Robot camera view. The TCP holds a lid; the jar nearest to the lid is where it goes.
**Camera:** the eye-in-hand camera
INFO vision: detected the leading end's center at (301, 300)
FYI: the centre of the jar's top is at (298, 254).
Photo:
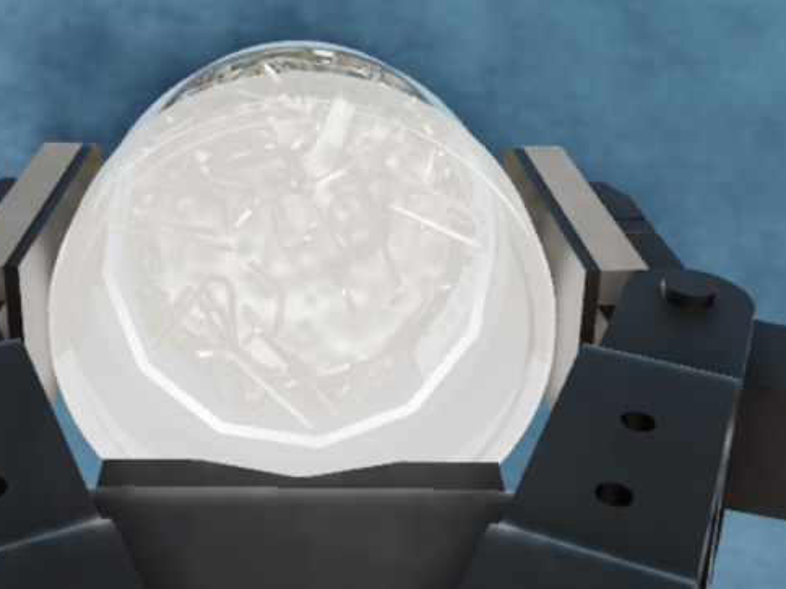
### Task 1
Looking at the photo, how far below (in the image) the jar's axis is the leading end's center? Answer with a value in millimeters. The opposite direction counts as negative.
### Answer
3

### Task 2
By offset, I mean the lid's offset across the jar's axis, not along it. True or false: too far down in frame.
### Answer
True

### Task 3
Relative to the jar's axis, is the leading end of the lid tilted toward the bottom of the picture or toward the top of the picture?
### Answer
up

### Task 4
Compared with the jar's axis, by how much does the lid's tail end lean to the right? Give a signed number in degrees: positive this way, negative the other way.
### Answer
-1
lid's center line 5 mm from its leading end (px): (301, 321)
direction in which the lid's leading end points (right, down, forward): [0.02, -0.31, 0.95]
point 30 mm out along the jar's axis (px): (300, 311)

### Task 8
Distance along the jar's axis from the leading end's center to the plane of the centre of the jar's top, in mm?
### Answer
Unclear when looking along the axis: roughly 0 to 17 mm. A look from the side would help.
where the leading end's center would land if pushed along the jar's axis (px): (300, 278)
